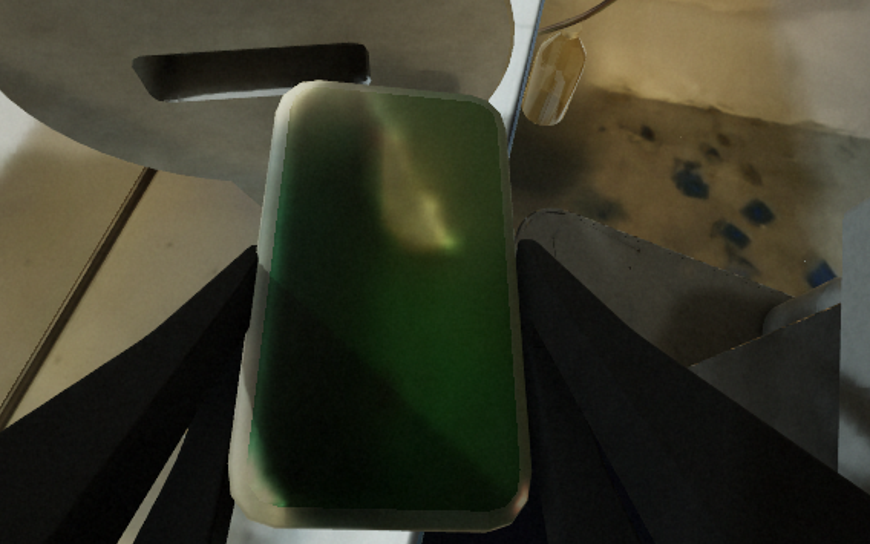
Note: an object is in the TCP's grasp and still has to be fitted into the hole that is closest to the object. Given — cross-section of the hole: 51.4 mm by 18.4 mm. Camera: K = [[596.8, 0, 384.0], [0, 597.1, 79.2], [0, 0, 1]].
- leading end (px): (391, 98)
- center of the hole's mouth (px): (255, 74)
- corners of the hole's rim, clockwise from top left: (125, 57), (367, 41), (371, 89), (155, 103)
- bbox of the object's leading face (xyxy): [296, 73, 491, 120]
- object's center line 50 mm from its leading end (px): (383, 348)
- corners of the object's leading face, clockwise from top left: (297, 73), (491, 92), (473, 120), (296, 103)
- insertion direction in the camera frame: [-0.06, -0.82, 0.57]
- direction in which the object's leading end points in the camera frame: [0.03, -0.87, 0.49]
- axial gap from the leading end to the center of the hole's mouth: 8.6 mm
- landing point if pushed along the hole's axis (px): (388, 66)
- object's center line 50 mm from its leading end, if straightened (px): (410, 344)
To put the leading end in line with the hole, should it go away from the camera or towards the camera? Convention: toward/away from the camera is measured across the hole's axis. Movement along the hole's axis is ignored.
away
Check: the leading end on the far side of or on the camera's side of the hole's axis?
camera's side
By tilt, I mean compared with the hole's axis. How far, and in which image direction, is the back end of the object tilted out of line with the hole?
5° to the left
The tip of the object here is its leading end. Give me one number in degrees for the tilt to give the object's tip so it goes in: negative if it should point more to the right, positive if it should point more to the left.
+5°
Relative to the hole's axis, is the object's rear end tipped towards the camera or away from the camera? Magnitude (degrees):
away, 5°
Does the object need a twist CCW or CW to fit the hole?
It needs a 10° twist CCW.
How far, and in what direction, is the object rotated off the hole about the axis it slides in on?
10 degrees clockwise
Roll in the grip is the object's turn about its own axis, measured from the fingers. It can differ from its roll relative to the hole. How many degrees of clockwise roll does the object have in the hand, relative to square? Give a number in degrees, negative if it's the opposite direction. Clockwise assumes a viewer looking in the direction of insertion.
9
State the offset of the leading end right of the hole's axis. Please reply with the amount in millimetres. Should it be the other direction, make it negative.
29.8
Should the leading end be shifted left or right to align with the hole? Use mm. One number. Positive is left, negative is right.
29.8
